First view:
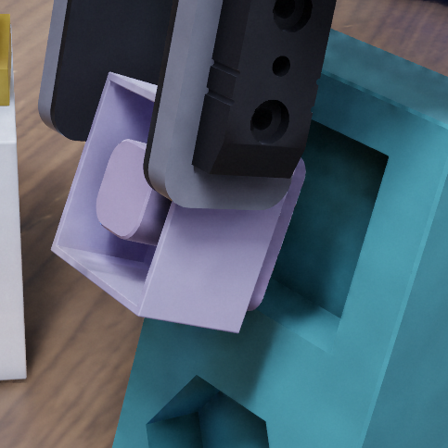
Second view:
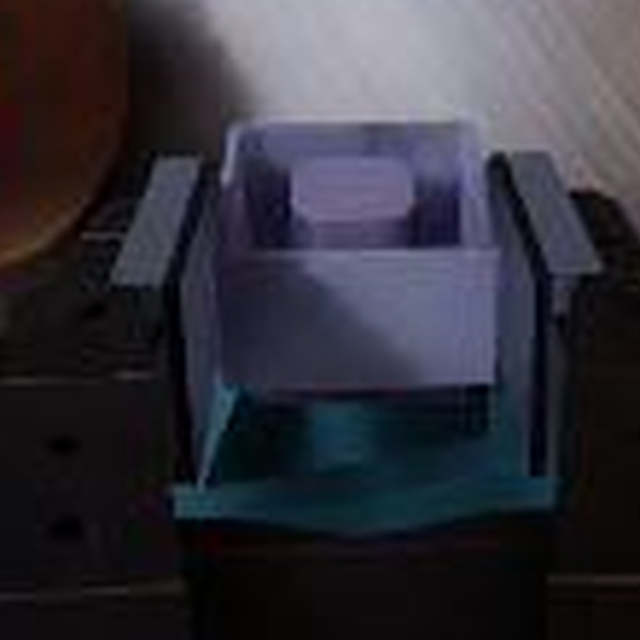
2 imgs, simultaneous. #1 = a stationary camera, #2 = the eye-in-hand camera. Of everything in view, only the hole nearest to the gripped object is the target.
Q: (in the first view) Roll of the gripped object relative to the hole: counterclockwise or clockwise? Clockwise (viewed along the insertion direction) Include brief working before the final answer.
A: Across its leading end, its midline runs from (216, 289) to (266, 140)
Matched to the hole, that would run from (212, 286) to (270, 142)
So it's rolled about 5° counterclockwise
Answer: counterclockwise
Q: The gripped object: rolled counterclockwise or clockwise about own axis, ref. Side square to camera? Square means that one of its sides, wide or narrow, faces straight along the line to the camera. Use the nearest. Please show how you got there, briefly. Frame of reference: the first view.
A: Across its leading end, its midline runs from (216, 289) to (266, 140)
Square to the camera, that would run from (223, 292) to (259, 138)
So it's rolled about 10° clockwise
Answer: clockwise
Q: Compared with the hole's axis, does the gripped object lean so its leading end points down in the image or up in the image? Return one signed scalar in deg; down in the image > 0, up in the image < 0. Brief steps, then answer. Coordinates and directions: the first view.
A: Leading end at (241, 215)
20 mm back along its center line: (142, 192)
If it were straight, that would be at (155, 224)
The difference has a component of 33.8 px up in the image
At about 6.3 px/mm, that's 33.8 / 6.3 = 5.4 mm
Its back end leans asin(5.4 / 20) = 16° that way, so its leading end points down in the image
Answer: 16
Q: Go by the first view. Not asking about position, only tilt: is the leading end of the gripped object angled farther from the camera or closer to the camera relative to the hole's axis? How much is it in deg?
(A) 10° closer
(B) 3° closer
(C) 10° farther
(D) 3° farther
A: A
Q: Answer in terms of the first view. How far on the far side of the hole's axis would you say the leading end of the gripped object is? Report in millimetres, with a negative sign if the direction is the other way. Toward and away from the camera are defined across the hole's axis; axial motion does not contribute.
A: 2.4
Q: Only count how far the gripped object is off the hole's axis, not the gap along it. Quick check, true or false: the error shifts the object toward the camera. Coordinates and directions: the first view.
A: False
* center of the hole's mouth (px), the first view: (280, 215)
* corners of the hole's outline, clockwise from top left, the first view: (233, 82), (389, 156), (330, 354), (186, 266)
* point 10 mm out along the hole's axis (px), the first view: (241, 219)
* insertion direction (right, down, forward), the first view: [0.68, -0.07, 0.73]
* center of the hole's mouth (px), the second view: (356, 392)
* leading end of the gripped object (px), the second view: (358, 339)
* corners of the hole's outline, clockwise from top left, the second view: (250, 353), (488, 303), (489, 436), (202, 488)
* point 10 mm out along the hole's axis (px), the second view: (334, 327)
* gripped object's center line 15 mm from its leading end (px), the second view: (355, 244)
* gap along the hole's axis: 7.3 mm
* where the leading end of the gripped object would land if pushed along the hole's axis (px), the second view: (374, 386)
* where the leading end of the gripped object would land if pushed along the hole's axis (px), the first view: (269, 212)
